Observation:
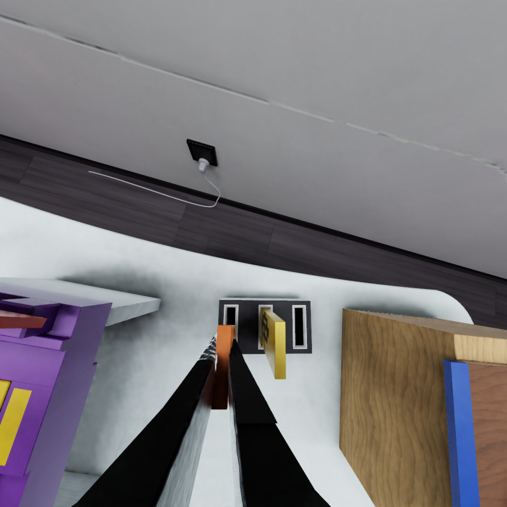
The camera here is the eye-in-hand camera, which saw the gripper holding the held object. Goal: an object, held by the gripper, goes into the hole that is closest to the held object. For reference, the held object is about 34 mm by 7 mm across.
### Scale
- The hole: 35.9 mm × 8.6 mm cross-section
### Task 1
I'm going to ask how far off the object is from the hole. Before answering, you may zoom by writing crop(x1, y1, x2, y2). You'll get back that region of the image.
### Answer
crop(100, 237, 370, 507)
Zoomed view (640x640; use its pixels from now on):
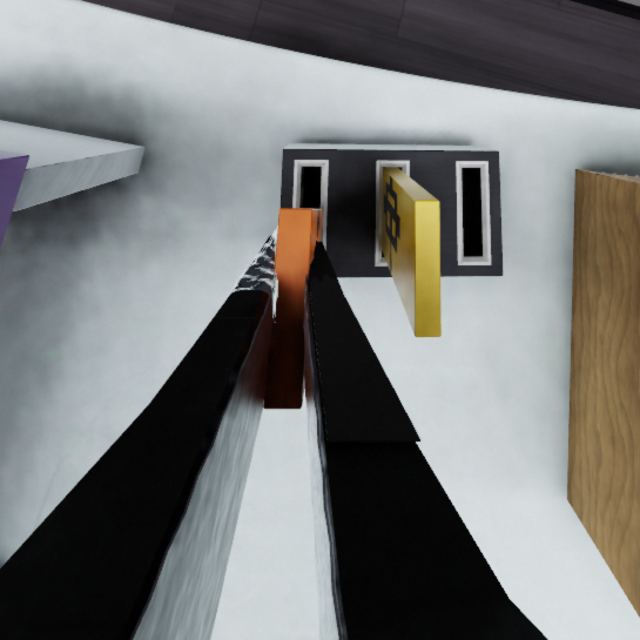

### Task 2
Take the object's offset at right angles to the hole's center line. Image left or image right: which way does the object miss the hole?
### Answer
Image right

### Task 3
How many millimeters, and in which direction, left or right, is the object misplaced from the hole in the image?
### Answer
1 mm, right

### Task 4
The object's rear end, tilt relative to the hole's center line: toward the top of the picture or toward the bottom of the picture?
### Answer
Up

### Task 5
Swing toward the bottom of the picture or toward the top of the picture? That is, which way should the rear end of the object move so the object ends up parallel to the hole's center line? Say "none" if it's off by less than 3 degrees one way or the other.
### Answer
Down

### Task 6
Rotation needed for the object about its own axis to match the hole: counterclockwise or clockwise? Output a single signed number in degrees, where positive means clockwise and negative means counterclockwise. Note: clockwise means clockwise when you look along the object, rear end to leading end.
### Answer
-1

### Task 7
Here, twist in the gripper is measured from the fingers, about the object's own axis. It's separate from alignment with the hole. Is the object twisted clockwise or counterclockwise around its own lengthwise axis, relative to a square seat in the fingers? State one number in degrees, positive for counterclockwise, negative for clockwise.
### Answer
-1

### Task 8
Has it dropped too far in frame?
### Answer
Yes

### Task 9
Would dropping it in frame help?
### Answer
No

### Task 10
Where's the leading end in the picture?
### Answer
(310, 255)

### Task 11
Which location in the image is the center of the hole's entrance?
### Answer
(309, 212)

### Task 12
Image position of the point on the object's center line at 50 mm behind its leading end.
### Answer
(302, 272)

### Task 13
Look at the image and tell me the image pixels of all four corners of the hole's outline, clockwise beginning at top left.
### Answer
(298, 163), (324, 164), (321, 261), (294, 261)

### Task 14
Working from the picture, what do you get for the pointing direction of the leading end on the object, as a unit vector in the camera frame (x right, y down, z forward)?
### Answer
[-0.07, 0.36, 0.93]

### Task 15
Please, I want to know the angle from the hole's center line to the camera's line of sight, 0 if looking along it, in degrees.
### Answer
12 degrees

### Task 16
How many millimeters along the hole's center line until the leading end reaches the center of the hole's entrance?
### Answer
Unclear when looking along the axis: probably 0 to 14 mm. A side view would settle it.

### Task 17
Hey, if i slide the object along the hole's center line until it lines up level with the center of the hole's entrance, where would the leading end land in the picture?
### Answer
(311, 250)
